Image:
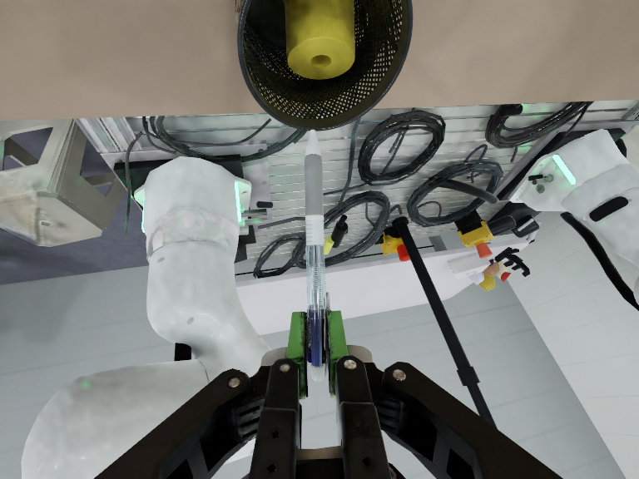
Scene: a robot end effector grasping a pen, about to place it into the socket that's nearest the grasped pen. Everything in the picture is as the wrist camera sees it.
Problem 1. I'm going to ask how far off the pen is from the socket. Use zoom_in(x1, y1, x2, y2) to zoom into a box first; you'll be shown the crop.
zoom_in(200, 30, 410, 240)
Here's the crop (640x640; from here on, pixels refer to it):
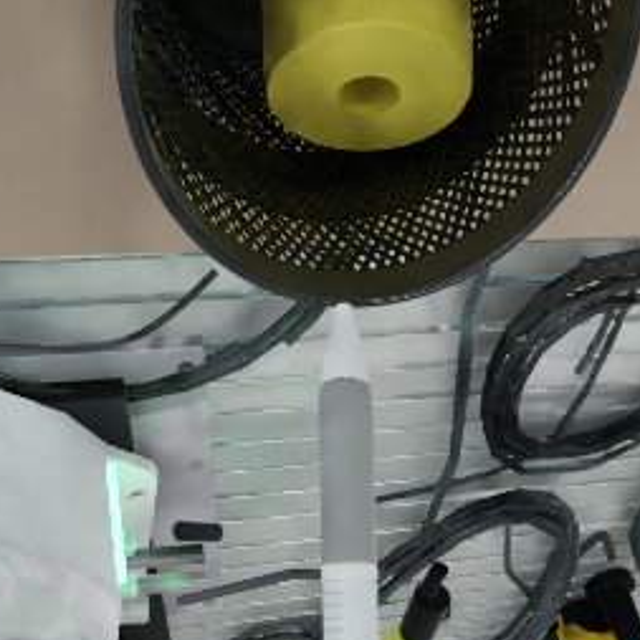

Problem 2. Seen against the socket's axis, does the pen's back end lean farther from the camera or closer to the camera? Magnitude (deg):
5° closer

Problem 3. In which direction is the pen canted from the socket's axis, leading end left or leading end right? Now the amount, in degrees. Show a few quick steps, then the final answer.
Leading end at (343, 306)
50 mm back along its center line: (349, 563)
If it were straight, that would be at (351, 565)
The difference has a component of 2.2 px left
At about 5.17 px/mm, that's 2.2 / 5.17 = 0.4 mm
Its back end leans asin(0.4 / 50) = 0° that way
So: 0°

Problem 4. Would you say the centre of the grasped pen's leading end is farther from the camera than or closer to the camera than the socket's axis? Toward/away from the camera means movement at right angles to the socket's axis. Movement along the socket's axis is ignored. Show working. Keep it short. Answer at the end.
Leading end at (343, 306), socket at (368, 95)
Gap along the axis ≈ 41.1 mm
Pushed straight in, it lands at (336, 88)
Its miss has a component of 8.6 px closer to the camera
Scale that way ≈ 3.16 px/mm
Offset = 8.6 / 3.16 = 2.7 mm
So: Closer

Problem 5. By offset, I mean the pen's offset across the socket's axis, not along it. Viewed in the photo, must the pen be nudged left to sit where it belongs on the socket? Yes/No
No

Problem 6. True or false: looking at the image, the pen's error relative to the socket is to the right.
False

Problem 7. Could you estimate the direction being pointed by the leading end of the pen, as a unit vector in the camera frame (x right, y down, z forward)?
[-0.02, -1.00, 0.04]

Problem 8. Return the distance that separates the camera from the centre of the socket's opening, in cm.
19.4 cm

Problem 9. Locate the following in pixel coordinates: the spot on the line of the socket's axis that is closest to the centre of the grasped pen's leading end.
(375, 310)
